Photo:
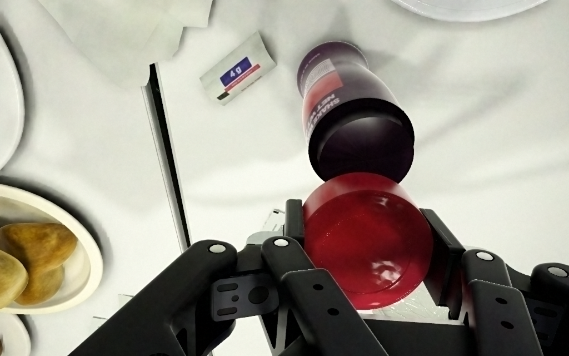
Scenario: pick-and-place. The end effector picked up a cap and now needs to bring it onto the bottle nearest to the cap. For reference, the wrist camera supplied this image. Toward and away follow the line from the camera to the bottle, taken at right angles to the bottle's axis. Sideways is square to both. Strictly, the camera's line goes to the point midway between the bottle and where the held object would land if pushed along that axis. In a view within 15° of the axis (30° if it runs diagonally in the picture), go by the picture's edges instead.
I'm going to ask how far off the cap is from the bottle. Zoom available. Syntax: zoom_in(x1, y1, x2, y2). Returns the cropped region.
zoom_in(210, 100, 460, 350)
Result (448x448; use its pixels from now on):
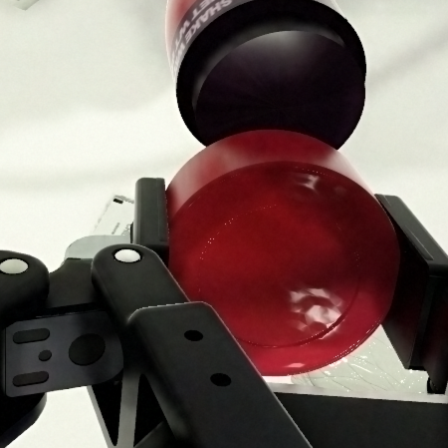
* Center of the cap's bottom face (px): [264, 232]
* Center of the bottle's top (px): [280, 108]
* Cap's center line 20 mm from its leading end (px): [277, 277]
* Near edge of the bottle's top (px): [257, 36]
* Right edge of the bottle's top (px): [365, 79]
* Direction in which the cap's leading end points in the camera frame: [0.04, -0.33, 0.94]
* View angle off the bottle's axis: 34°
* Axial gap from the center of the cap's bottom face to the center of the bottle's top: 28 mm
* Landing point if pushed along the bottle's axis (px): [243, 161]

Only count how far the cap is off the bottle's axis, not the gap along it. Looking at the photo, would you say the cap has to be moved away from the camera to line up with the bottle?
No

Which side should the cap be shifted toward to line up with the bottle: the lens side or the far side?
the lens side

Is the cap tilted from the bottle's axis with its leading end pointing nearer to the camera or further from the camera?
Further

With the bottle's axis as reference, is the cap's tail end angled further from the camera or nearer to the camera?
Nearer
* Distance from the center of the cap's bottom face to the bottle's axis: 18 mm
